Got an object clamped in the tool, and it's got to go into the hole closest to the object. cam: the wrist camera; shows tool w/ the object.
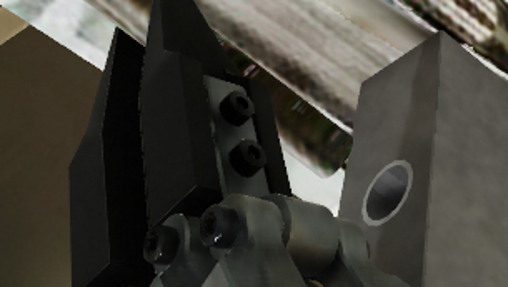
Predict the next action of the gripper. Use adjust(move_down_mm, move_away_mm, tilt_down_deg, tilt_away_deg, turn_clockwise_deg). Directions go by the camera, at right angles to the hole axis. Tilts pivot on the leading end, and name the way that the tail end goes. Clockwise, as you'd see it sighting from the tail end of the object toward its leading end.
adjust(-0.2, 3.1, 1, -3, 0)
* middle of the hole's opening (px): (386, 192)
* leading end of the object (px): (335, 156)
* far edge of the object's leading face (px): (327, 150)
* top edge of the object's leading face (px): (350, 134)
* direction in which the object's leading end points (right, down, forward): [0.76, 0.62, 0.20]
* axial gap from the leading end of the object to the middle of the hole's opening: 18.0 mm
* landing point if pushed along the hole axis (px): (392, 196)
